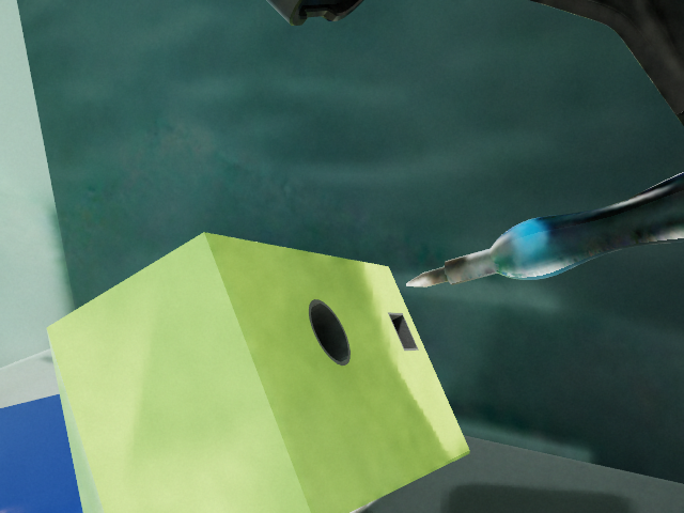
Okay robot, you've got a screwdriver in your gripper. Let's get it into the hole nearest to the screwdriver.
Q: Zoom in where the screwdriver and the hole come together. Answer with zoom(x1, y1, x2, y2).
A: zoom(180, 93, 600, 513)
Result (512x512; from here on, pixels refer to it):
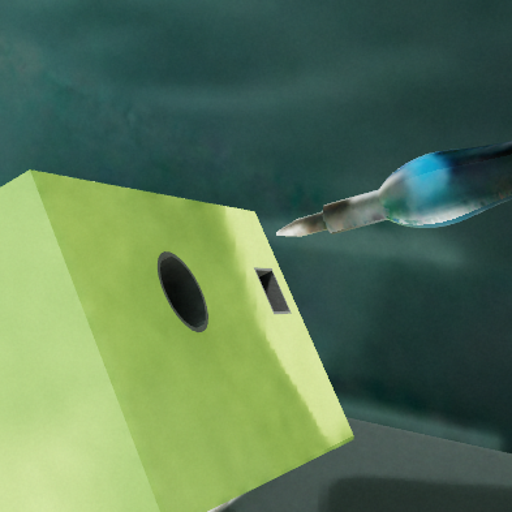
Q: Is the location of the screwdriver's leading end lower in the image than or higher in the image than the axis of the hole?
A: Higher
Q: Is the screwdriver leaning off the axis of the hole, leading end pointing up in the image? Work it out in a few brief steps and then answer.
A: Leading end at [276, 233]
30 mm back along its center line: [417, 195]
If it were straight, that would be at [406, 166]
The difference has a component of 30.6 px down in the image
At about 5.12 px/mm, that's 30.6 / 5.12 = 6.0 mm
Its rear end leans asin(6.0 / 30) = 12° that way, so its leading end points up in the image
So: Yes
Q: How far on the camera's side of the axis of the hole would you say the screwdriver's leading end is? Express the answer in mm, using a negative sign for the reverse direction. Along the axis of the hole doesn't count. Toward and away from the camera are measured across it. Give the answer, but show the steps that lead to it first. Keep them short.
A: Leading end at [276, 233], hole at [183, 291]
Gap along the axis ≈ 25.2 mm
Pushed straight in, it lands at [177, 285]
Its miss has a component of 2.0 px toward the camera
Scale that way ≈ 1.85 px/mm
Offset = 2.0 / 1.85 = 1.1 mm
So: 1.1
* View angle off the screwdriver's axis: 71°
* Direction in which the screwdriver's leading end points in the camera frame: [-0.89, 0.26, 0.38]
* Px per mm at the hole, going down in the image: 4.6
